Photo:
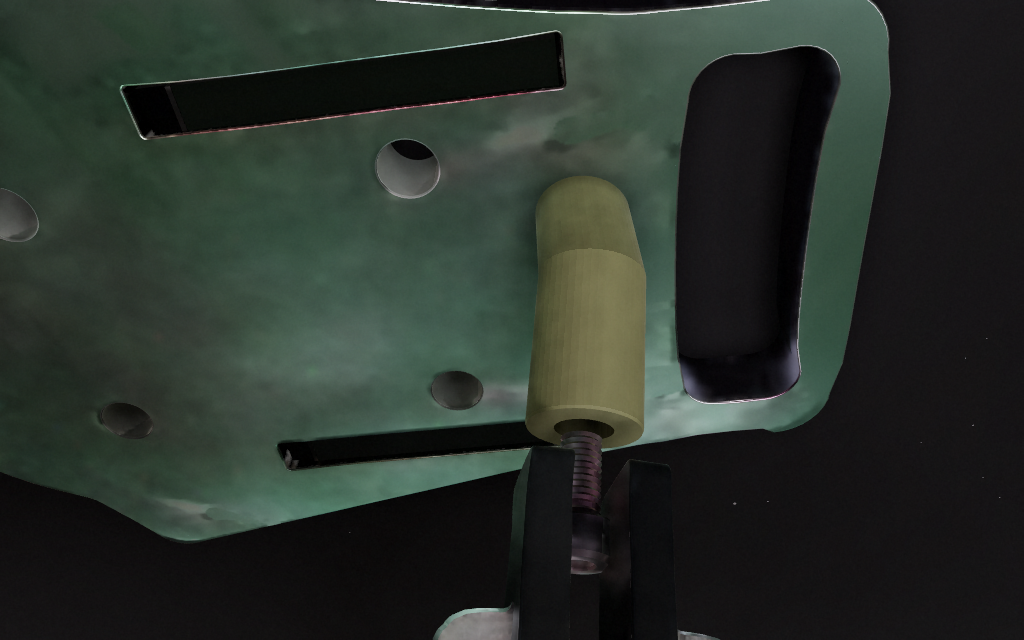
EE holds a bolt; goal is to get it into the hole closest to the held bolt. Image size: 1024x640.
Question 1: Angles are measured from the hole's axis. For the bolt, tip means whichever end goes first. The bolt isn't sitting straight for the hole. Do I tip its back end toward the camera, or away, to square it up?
Away

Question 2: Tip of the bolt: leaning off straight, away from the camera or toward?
Away

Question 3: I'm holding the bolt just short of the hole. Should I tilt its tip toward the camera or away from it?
Toward the camera.

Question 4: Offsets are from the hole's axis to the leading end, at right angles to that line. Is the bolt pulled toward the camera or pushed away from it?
pulled

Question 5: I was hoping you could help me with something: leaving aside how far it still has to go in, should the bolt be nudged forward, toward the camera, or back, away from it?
back

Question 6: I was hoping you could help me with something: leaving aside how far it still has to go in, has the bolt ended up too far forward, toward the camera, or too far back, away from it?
forward
